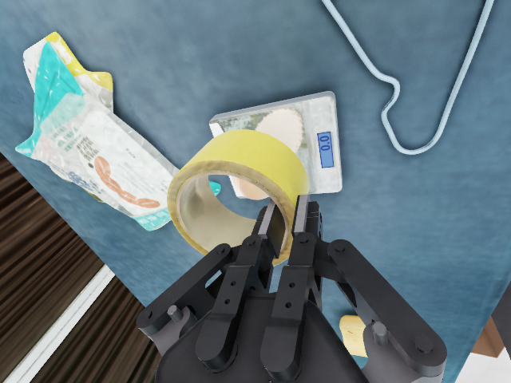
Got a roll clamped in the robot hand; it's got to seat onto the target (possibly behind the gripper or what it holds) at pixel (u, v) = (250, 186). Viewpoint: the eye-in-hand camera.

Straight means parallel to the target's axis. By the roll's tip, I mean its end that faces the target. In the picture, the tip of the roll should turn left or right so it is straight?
left
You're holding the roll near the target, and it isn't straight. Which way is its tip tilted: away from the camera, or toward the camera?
away
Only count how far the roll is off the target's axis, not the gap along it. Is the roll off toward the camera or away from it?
toward
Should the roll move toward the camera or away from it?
away
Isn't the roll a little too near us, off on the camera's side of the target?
Yes
